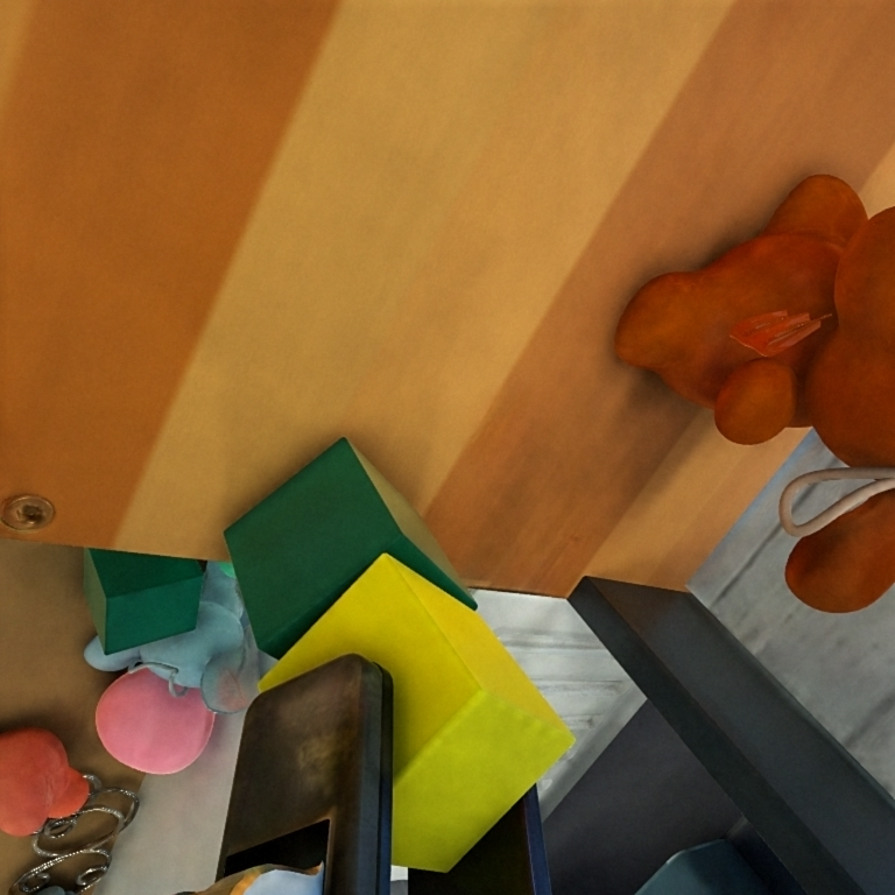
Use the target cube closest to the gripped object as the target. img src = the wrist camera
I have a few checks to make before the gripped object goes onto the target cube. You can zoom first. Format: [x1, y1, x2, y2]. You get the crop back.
[110, 415, 590, 895]
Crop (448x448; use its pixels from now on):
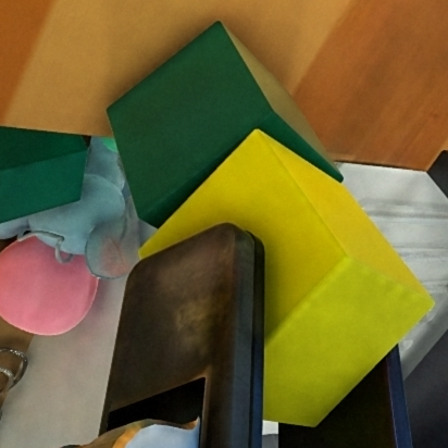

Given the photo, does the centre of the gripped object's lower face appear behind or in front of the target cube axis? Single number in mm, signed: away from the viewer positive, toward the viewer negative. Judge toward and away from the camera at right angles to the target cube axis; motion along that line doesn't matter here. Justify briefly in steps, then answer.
Leading end at [248, 214], target cube at [250, 198]
Gap along the axis ≈ 1.9 mm
Pushed straight on, it lands at [244, 207]
Its miss has a component of 5.2 px away from the viewer
Scale that way ≈ 3.31 px/mm
Offset = 5.2 / 3.31 = 1.6 mm
=> 1.6

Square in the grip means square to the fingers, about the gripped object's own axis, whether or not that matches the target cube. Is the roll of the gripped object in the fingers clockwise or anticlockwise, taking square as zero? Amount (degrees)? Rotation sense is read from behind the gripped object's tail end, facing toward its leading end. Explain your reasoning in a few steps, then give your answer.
Across its leading end, its midline runs from [193, 271] to [303, 157]
Square in the fingers, that would run from [191, 270] to [305, 159]
So it's rolled about 3° anticlockwise
=> 3° anticlockwise

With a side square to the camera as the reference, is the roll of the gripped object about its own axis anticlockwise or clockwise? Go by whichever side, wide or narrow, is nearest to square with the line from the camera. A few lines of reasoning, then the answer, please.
Across its leading end, its midline runs from [193, 271] to [303, 157]
Square to the camera, that would run from [177, 260] to [315, 171]
So it's rolled about 21° anticlockwise
=> Anticlockwise

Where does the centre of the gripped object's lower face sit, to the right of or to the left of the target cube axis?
Left

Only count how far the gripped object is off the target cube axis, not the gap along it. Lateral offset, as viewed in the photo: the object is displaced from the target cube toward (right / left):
Left

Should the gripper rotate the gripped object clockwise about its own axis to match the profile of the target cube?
Yes

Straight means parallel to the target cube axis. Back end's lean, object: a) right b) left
a

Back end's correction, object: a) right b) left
b

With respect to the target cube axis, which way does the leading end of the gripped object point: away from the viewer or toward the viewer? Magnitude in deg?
2° away

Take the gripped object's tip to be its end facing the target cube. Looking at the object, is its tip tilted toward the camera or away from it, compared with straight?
away
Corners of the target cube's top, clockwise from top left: [135, 219], [273, 110], [347, 180], [230, 272]
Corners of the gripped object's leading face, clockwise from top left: [255, 125], [344, 184], [242, 289], [135, 250]
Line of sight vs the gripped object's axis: 52°
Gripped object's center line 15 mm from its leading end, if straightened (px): [280, 284]
